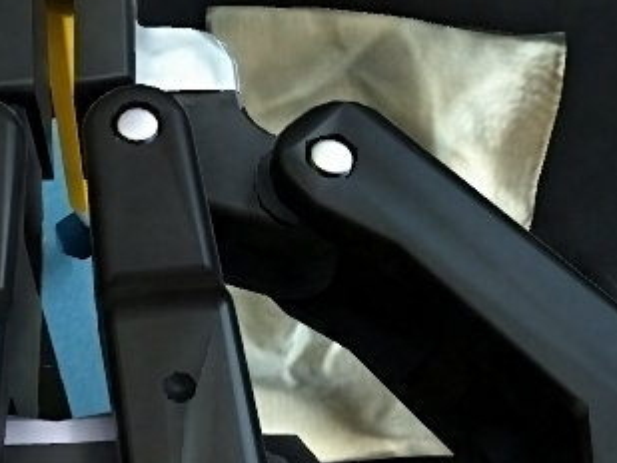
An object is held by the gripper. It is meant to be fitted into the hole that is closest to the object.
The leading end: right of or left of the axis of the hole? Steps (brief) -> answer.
Leading end at (89, 227), hole at (81, 234)
Gap along the axis ≈ 2.8 mm
Pushed straight in, it lands at (91, 233)
Its miss has a component of 9.8 px right
Scale that way ≈ 4.62 px/mm
Offset = 9.8 / 4.62 = 2.1 mm
Answer: right
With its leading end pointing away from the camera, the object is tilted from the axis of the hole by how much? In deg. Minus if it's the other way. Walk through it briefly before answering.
Leading end at (89, 227)
50 mm back along its center line: (73, 93)
If it were straight, that would be at (54, 94)
The difference has a component of 3.5 px towards the camera
At about 4.69 px/mm, that's 3.5 / 4.69 = 0.7 mm
Its tail end leans asin(0.7 / 50) = 1° that way, so its leading end points away from the camera
Answer: 1
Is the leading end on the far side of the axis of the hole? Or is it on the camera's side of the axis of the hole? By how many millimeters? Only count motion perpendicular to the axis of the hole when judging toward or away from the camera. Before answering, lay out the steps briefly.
Leading end at (89, 227), hole at (81, 234)
Gap along the axis ≈ 2.8 mm
Pushed straight in, it lands at (91, 233)
Its miss has a component of 2.5 px towards the camera
Scale that way ≈ 4.14 px/mm
Offset = 2.5 / 4.14 = 0.6 mm
Answer: 0.6 mm to the camera's side
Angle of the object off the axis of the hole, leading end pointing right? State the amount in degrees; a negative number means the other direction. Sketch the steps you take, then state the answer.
Leading end at (89, 227)
50 mm back along its center line: (73, 93)
If it were straight, that would be at (54, 94)
The difference has a component of 17.9 px right
At about 5.8 px/mm, that's 17.9 / 5.8 = 3.1 mm
Its tail end leans asin(3.1 / 50) = 4° that way, so its leading end points left
Answer: -4
